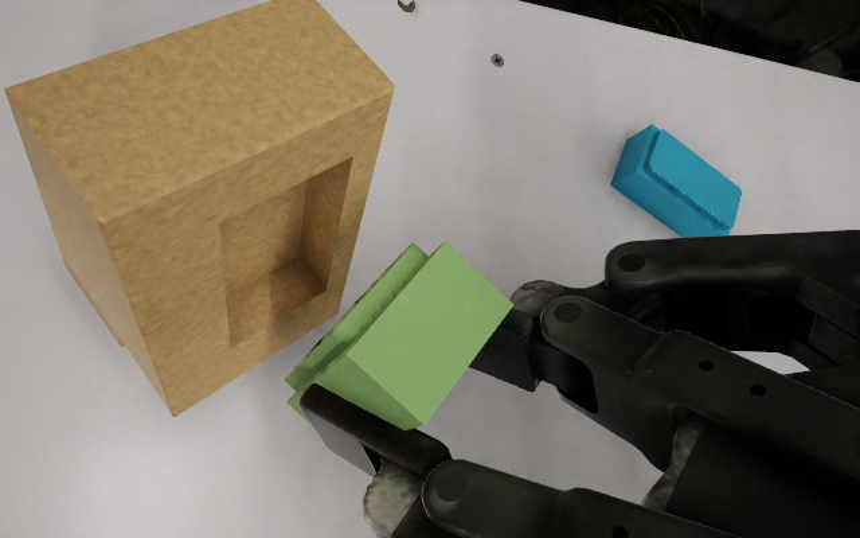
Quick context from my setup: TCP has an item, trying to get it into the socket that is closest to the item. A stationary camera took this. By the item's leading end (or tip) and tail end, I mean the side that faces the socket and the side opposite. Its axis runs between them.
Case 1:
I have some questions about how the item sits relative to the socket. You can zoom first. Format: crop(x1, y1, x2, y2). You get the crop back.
crop(70, 20, 540, 490)
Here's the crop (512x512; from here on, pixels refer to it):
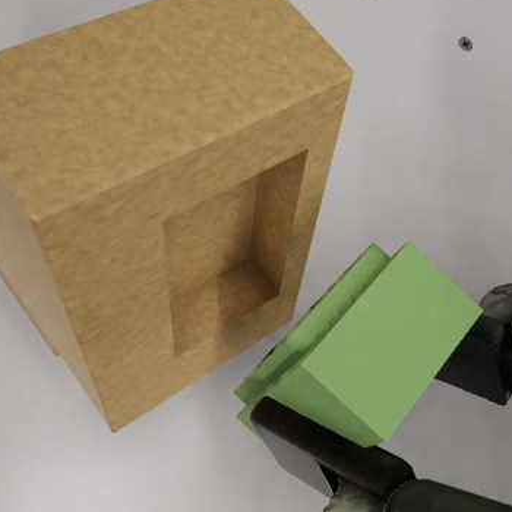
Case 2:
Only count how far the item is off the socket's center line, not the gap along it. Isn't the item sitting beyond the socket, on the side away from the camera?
No
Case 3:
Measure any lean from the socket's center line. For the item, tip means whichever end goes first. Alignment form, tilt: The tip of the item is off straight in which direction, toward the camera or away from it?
The tip is off straight by 16° toward the camera.
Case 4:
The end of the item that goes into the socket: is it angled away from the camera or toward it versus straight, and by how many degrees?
Toward the camera, 16°
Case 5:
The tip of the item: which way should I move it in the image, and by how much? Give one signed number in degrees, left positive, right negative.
-9°
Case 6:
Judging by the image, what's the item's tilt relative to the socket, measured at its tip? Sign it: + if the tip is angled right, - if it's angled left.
-9°
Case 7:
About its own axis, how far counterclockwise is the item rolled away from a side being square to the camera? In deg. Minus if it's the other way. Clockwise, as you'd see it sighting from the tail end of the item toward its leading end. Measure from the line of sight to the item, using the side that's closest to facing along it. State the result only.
-20
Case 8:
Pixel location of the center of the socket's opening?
(233, 266)
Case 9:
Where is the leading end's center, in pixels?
(294, 325)
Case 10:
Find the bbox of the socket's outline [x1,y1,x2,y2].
[161, 148, 308, 358]
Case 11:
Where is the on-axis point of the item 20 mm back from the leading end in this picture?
(363, 388)
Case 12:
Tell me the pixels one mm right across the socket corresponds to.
4.4
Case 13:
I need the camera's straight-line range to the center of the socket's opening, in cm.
16.4 cm
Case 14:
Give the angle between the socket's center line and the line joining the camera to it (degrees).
67°
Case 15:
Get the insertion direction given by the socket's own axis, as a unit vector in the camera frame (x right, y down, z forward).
[-0.63, -0.73, 0.25]
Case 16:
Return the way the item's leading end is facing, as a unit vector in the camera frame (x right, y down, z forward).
[-0.73, -0.68, -0.06]
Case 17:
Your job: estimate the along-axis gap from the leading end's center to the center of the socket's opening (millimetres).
21.4 mm
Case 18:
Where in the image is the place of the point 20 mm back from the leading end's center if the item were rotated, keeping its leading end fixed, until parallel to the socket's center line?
(352, 398)
